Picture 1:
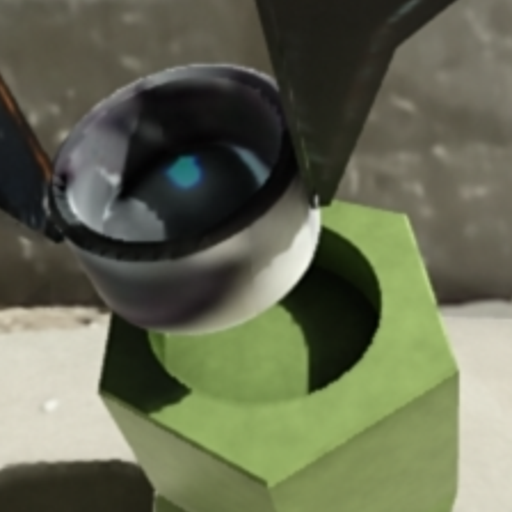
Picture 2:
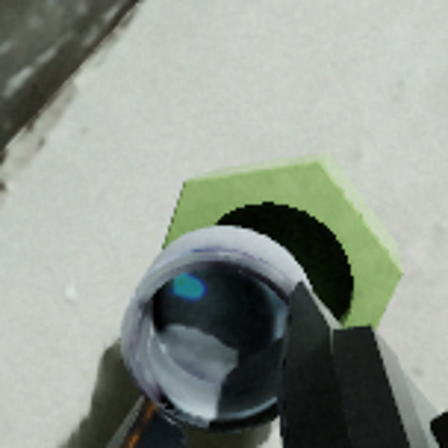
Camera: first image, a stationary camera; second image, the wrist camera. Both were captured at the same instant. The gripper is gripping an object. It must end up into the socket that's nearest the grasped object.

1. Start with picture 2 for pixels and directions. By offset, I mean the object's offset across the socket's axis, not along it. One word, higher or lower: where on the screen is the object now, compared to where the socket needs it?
lower
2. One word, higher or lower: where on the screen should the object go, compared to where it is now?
higher
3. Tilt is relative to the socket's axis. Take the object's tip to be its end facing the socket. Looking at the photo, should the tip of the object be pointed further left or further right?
It should be pointed further right.
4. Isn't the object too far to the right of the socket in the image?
No
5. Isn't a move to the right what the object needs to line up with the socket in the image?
Yes
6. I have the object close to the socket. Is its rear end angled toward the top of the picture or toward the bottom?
Bottom
